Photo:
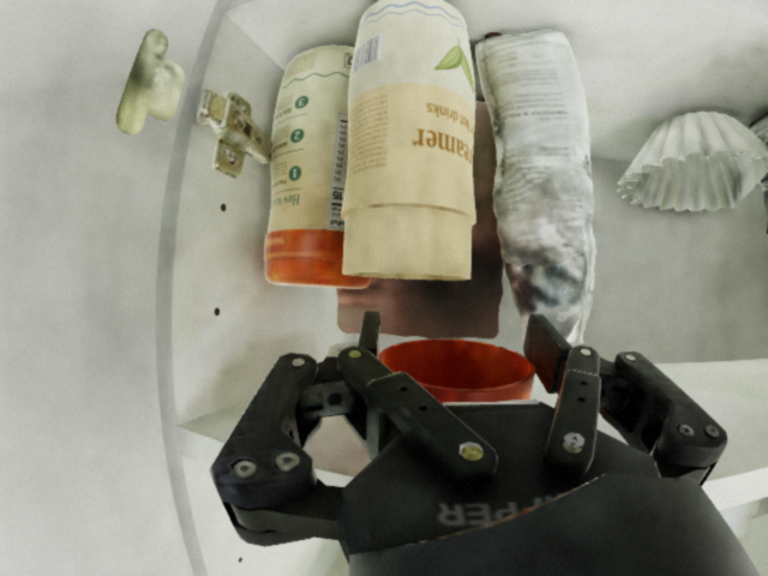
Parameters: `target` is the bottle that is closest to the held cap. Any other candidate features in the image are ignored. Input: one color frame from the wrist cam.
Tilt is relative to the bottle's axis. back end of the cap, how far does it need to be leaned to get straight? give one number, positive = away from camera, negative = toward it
-7°

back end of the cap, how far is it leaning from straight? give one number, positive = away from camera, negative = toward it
+7°

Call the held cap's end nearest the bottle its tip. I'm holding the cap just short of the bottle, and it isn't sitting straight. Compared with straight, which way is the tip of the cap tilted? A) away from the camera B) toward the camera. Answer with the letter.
B

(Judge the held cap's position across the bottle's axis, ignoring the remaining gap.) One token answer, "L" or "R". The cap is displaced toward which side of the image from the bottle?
R

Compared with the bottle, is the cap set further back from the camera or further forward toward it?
Further forward

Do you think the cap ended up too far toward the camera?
Yes

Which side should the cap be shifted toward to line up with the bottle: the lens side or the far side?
the far side
